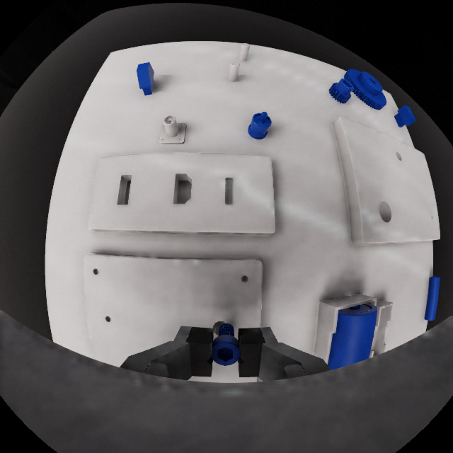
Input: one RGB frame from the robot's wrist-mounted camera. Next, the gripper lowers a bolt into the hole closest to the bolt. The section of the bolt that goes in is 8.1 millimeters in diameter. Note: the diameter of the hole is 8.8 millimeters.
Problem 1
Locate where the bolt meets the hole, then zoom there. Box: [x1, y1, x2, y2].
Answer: [170, 270, 270, 370]
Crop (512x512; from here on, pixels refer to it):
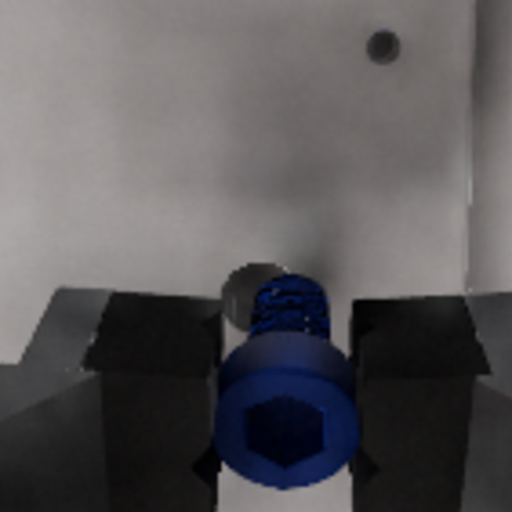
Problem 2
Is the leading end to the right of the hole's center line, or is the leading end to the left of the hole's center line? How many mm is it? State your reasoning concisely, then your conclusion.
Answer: Leading end at (291, 305), hole at (261, 299)
Gap along the axis ≈ 3.6 mm
Pushed straight in, it lands at (288, 293)
Its miss has a component of 27.6 px right
Scale that way ≈ 9.0 px/mm
Offset = 27.6 / 9.0 = 3.1 mm
=> right, 3.1 mm
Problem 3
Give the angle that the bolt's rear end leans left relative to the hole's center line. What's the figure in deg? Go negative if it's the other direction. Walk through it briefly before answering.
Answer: Leading end at (291, 305)
20 mm back along its center line: (287, 387)
If it were straight, that would be at (311, 384)
The difference has a component of 24.1 px left
At about 11.24 px/mm, that's 24.1 / 11.24 = 2.1 mm
Its rear end leans asin(2.1 / 20) = 6° that way, so its leading end points right
=> 6
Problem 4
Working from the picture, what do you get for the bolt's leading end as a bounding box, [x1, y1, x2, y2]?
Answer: [253, 271, 329, 337]
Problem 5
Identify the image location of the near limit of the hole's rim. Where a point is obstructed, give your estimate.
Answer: (254, 263)
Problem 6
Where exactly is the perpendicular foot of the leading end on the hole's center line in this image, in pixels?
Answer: (263, 311)
